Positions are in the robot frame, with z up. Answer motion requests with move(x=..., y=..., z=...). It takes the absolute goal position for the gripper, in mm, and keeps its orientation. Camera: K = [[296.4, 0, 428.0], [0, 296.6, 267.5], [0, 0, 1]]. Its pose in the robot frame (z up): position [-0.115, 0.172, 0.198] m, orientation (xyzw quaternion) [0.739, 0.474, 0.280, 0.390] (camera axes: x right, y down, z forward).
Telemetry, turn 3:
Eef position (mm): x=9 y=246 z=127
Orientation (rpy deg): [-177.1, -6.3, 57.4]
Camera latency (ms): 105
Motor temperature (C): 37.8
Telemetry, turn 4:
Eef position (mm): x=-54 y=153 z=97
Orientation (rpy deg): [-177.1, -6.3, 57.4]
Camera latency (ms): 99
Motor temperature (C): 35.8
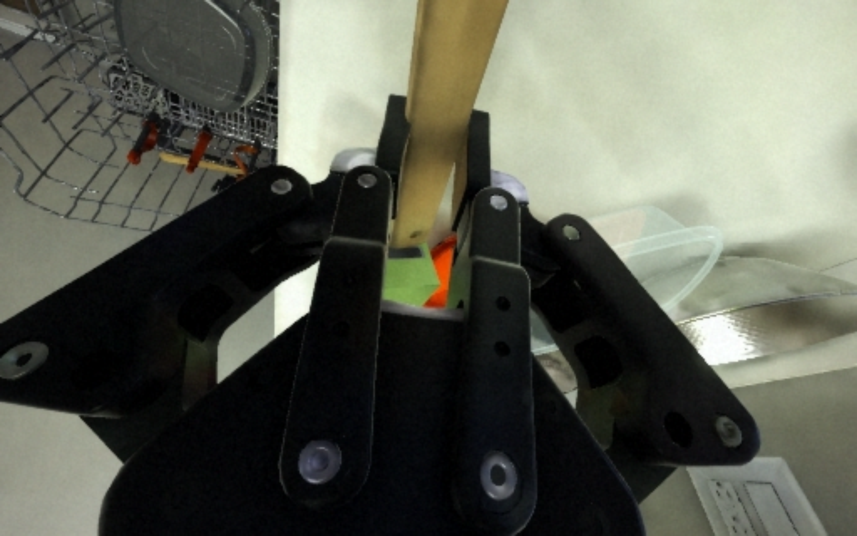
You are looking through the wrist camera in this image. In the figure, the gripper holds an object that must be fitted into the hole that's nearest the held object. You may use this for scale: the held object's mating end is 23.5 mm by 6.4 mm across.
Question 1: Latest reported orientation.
[-177.1, -6.3, 57.4]
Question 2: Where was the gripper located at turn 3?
x=9 y=246 z=127
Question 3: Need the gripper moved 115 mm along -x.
move(x=-169, y=153, z=97)
